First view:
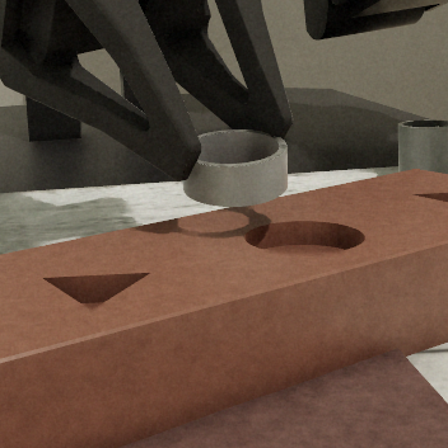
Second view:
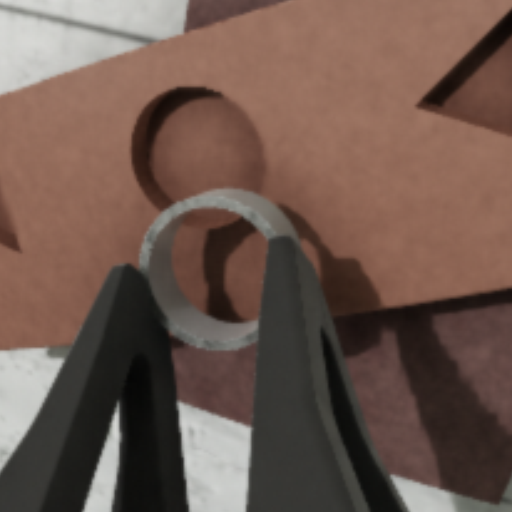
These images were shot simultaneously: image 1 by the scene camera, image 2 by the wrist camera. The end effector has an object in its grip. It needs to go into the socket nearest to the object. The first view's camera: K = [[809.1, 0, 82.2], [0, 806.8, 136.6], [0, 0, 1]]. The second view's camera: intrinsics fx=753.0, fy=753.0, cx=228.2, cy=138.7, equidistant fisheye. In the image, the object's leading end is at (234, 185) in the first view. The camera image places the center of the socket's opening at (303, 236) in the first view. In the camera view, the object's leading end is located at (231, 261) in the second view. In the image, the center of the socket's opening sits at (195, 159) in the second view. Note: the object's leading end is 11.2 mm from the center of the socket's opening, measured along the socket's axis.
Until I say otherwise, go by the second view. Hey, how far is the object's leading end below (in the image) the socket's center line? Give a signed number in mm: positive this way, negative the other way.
+16

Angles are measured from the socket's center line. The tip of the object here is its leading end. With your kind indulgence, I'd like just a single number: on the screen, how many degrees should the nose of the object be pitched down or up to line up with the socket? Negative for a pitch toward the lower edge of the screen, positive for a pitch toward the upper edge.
+10°

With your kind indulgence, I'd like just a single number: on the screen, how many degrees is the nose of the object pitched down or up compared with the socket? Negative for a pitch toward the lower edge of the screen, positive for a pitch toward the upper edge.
-10°

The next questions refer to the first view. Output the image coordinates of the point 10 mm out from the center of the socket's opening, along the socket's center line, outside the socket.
(302, 197)

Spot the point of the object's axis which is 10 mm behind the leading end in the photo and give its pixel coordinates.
(233, 150)

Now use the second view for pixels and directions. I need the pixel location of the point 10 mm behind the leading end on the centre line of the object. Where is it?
(213, 273)

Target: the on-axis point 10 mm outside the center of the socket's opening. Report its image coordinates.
(173, 172)

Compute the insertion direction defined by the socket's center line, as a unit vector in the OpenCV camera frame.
[0.37, -0.23, 0.90]

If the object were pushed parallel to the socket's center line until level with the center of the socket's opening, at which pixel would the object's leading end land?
(252, 240)

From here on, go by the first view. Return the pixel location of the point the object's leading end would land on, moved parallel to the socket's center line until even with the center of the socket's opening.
(236, 226)
